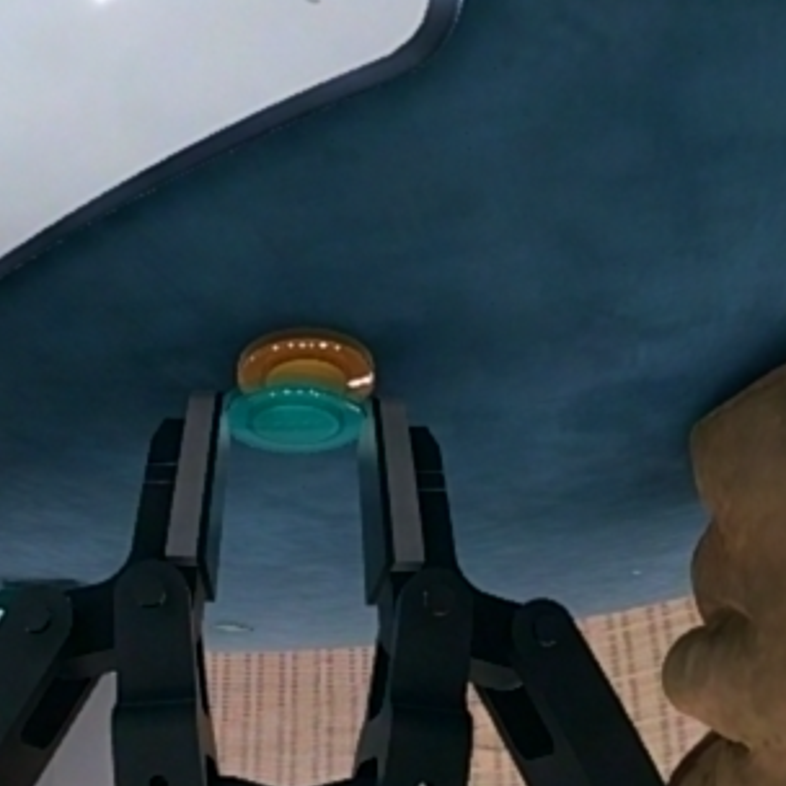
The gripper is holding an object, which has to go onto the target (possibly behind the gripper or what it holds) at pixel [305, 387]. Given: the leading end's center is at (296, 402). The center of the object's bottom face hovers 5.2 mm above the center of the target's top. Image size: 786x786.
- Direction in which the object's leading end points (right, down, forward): [0.04, -0.89, 0.45]
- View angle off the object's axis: 62.4 deg
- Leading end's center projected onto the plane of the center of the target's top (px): (296, 382)
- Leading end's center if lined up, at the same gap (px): (305, 407)
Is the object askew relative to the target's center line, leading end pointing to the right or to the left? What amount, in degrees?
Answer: 0.8 deg right
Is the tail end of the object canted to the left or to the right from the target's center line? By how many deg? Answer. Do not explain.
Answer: 0.8 deg left
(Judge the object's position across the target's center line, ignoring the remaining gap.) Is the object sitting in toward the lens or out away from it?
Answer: in
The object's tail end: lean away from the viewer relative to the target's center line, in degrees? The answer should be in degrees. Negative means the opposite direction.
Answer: 3.4
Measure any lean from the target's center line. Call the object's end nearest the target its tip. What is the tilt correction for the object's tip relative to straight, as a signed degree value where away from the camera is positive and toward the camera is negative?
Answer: +3.4°
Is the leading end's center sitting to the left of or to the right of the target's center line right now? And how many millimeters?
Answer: 2 mm left
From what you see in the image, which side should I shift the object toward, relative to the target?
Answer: The right
